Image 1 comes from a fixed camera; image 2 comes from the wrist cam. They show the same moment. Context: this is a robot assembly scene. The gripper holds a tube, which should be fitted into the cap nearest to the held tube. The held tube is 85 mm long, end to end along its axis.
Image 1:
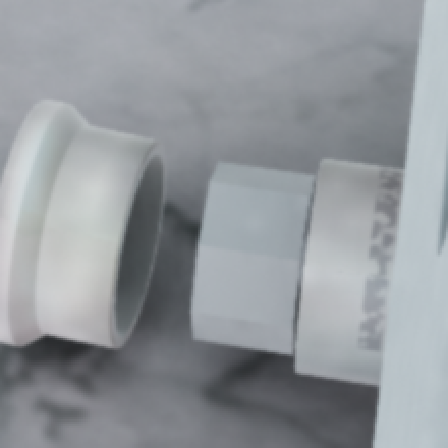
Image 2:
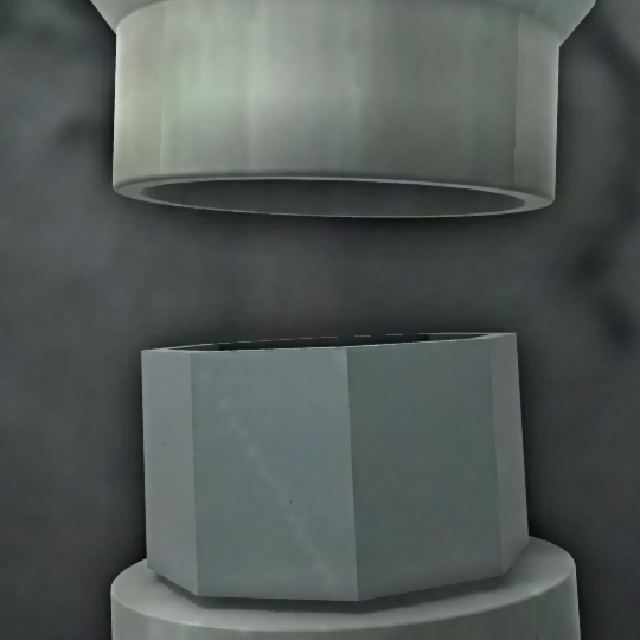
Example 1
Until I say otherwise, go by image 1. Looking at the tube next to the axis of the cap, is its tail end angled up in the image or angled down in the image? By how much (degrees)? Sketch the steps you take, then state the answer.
Leading end at [205, 249]
20 mm back along its center line: [354, 271]
If it were straight, that would be at [352, 280]
The difference has a component of 9.3 px up in the image
At about 7.59 px/mm, that's 9.3 / 7.59 = 1.2 mm
Its tail end leans asin(1.2 / 20) = 3° that way, so its leading end points down in the image
Final answer: up, 3 degrees
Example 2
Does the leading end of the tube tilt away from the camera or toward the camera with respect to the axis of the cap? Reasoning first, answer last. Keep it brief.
If it were straight, the tube would be seen about 82° from end-on
It's seen about 85° from end-on
Its tail end leans 85 - 82 = 3° away from the camera, so its leading end points toward the camera
Final answer: toward
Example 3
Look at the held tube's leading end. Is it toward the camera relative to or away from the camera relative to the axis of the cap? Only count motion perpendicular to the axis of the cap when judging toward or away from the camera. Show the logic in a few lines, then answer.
Image 1: leading end at [205, 249], cap at [140, 244]
Image 2: leading end at [330, 340], cap at [333, 200]
Let g be the gap along the axis, d the offset away from image 1's camera, and s the offset downward in image 1
s ≈ -1.2 mm
In image 1 it looks 8.8 mm out along the axis: 0.98 g + 0.18 d = 8.8
In image 2 it looks 0.1 mm across the axis (right is positive): 0.68 d - 0.74 s = 0.1
Solving: g = 9.2 mm, d = -1.2 mm
Final answer: toward
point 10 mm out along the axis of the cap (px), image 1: [211, 259]
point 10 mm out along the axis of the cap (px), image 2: [329, 352]
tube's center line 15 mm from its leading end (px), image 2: [342, 581]
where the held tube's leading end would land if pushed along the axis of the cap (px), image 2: [334, 198]
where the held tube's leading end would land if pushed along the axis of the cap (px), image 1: [140, 235]
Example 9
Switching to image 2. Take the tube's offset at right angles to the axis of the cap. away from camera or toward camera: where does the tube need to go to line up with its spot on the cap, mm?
away from camera, 1.6 mm
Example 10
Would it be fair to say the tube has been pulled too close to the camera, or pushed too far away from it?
pulled
